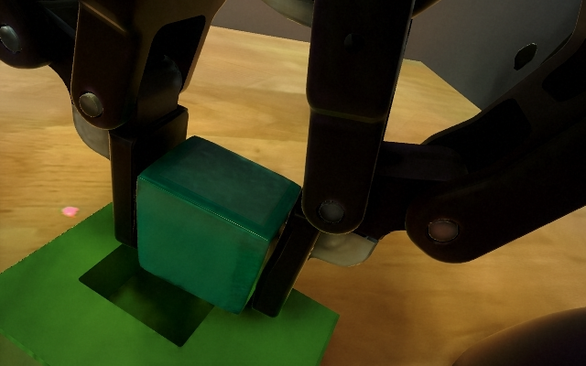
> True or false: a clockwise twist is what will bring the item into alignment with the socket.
True
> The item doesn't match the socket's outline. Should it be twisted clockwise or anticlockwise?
clockwise
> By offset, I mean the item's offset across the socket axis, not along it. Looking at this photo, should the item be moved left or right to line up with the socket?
It should be moved left.
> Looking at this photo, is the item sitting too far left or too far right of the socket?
It's sitting too far right.
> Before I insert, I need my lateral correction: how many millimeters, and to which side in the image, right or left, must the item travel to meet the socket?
12.9 mm, left
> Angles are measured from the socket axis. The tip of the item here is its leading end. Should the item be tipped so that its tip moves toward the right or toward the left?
Its tip should move toward the right.
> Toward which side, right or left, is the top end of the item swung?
right
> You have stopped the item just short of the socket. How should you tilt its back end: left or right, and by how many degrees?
Left, 3°
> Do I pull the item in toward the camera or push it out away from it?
Pull it in toward the camera, 4.0 mm.
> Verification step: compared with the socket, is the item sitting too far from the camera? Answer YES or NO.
YES
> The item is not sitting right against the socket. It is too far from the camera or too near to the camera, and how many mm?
Too far from the camera, by 4.0 mm.
